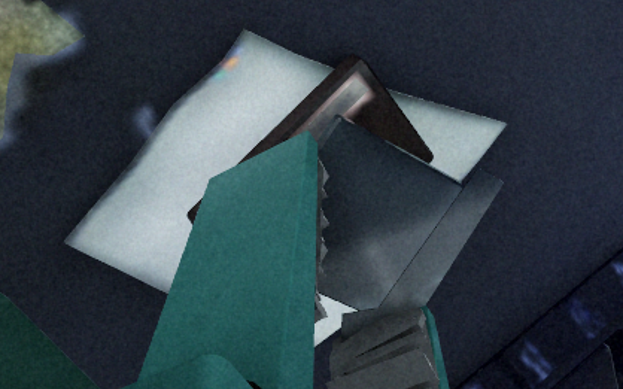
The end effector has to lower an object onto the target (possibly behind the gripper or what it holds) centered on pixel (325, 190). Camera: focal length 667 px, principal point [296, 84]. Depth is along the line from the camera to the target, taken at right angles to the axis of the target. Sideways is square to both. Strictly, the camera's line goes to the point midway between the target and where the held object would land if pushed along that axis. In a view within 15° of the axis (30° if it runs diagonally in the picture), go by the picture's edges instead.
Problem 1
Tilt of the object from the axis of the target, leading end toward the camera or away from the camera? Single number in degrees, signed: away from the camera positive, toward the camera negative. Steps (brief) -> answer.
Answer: If it were straight, the object would be seen about 46° from end-on
It's seen about 34° from end-on
Its tail end leans 46 - 34 = 12° toward the camera, so its leading end points away from the camera
=> +12
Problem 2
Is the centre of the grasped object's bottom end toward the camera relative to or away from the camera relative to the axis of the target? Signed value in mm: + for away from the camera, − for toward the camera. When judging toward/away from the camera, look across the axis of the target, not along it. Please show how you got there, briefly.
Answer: Leading end at [353, 217], target at [325, 190]
Gap along the axis ≈ 13.3 mm
Pushed straight on, it lands at [324, 189]
Its miss has a component of 1.8 px toward the camera
Scale that way ≈ 3.11 px/mm
Offset = 1.8 / 3.11 = 0.6 mm
=> -0.6
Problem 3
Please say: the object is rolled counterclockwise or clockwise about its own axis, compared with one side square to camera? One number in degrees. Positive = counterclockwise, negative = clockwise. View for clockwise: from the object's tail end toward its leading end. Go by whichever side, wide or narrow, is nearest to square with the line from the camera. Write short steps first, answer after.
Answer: Across its leading end, its midline runs from [308, 283] to [401, 147]
Square to the camera, that would run from [279, 258] to [427, 175]
So it's rolled about 30° counterclockwise
=> +30
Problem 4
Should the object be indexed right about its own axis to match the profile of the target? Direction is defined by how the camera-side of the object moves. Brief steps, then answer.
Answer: Across its leading end, its midline runs from [308, 283] to [401, 147]
Matched to the target, that would run from [288, 269] to [420, 163]
So it's rolled about 19° left
=> yes
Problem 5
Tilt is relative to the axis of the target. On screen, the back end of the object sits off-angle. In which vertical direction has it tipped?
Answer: Down
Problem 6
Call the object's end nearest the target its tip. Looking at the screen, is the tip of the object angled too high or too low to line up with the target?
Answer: Too high
